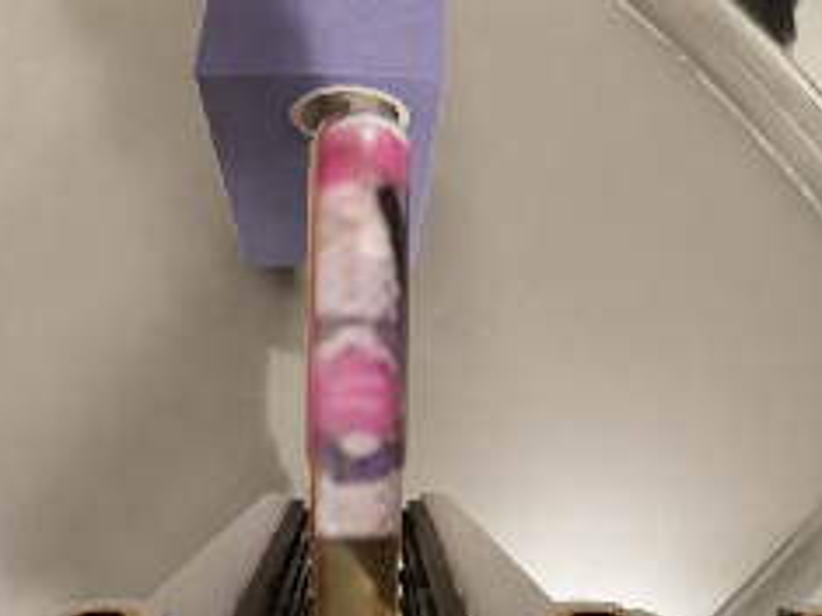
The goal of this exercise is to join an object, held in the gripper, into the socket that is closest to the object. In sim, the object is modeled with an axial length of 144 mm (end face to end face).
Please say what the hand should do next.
Swing the object's tail end 2 degrees to the left and 10 degrees toward the viewer, pivoting on its leading end. Move the object 2.2 mm to the left and 12.9 mm away from the viewer. Then guide it straight in.

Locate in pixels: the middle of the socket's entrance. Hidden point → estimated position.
(349, 116)

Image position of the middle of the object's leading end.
(361, 123)

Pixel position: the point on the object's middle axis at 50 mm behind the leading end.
(356, 406)

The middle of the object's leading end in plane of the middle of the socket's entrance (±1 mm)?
No

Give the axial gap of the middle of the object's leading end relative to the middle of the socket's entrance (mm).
11.4 mm

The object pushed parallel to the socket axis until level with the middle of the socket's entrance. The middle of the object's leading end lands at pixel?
(364, 75)

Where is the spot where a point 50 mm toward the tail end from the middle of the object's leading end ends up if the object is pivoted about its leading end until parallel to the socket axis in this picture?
(346, 393)
